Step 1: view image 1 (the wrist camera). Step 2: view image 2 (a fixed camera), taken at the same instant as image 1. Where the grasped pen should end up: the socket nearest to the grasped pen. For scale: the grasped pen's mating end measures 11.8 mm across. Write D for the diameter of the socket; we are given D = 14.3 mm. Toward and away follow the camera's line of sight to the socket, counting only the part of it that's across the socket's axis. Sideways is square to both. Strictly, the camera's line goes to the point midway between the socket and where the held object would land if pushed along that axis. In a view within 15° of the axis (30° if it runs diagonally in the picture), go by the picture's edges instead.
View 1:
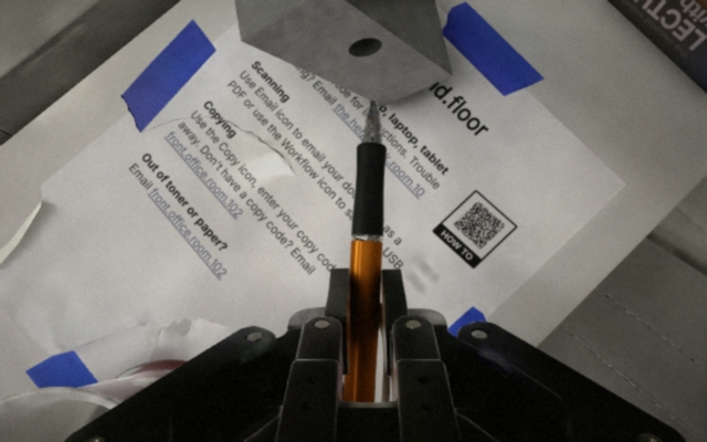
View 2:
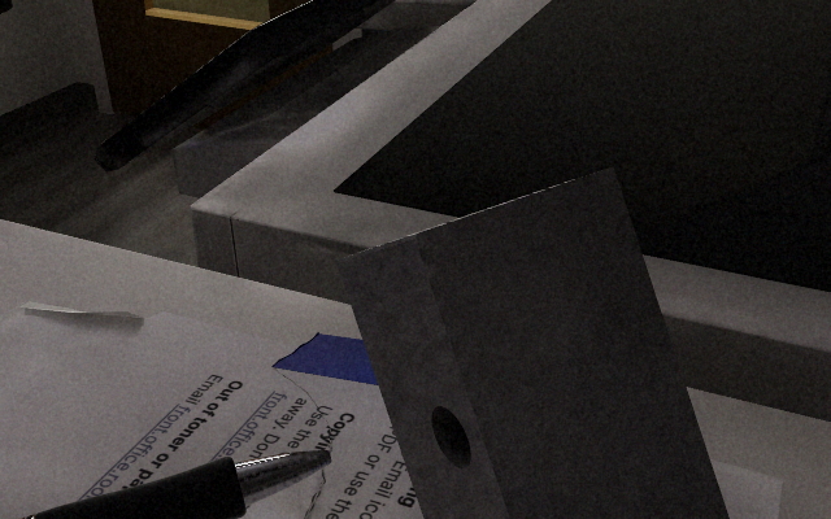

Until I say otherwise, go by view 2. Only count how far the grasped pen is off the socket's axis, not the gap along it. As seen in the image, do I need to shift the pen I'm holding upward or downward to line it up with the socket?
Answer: downward

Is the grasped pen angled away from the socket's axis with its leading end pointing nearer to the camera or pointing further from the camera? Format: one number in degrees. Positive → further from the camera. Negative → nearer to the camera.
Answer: -12

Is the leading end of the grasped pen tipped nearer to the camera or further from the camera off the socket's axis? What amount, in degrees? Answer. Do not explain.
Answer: 12° nearer

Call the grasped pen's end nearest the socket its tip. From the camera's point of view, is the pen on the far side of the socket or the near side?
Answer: The near side

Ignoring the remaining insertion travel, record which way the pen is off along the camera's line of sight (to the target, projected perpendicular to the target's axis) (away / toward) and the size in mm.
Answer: Toward, 5.1 mm
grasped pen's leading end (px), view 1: (374, 101)
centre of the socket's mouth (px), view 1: (365, 47)
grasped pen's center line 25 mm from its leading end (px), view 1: (370, 163)
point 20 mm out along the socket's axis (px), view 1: (374, 91)
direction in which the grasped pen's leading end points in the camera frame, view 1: [0.05, -0.99, 0.12]
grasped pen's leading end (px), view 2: (329, 456)
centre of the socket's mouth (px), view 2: (450, 437)
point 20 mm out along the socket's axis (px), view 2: (371, 476)
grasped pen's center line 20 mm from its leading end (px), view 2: (228, 488)
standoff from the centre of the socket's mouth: 28.0 mm
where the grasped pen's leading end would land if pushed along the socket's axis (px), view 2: (446, 402)
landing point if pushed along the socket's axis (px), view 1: (360, 37)

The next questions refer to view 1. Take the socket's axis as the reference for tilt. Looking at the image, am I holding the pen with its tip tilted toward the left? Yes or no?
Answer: No

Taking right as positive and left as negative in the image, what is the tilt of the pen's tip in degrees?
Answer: 14°
